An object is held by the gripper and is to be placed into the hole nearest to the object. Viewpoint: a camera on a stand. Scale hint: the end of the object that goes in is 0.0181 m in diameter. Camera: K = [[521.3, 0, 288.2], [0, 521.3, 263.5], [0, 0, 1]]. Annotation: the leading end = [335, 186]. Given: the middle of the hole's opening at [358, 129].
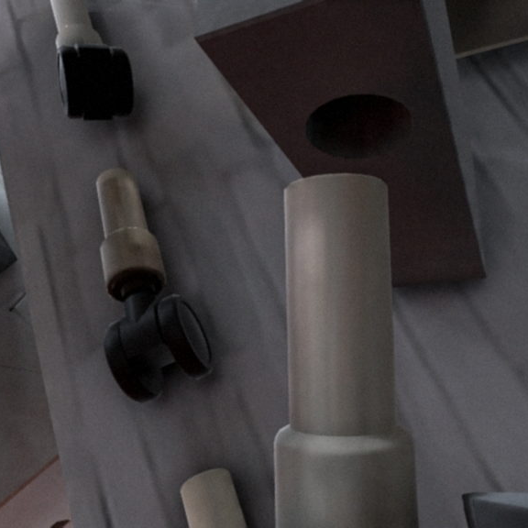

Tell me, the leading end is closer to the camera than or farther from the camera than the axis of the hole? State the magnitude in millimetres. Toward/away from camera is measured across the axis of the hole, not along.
closer, 12 mm
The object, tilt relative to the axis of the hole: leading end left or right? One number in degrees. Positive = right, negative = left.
-1
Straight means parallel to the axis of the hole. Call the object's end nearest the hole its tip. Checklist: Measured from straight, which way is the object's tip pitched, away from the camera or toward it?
The tip is pitched 15° toward the camera.
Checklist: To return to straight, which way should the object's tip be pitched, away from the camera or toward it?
The tip should be pitched 15° away from the camera.
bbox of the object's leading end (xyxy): [284, 172, 387, 198]
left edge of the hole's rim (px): [304, 132]
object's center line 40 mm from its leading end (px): [343, 454]
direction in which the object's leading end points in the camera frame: [-0.02, -0.99, 0.10]
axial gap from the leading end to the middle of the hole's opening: 18 mm
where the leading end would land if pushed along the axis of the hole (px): [334, 89]
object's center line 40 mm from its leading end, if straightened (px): [337, 464]
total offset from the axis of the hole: 12 mm
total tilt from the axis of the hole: 15°
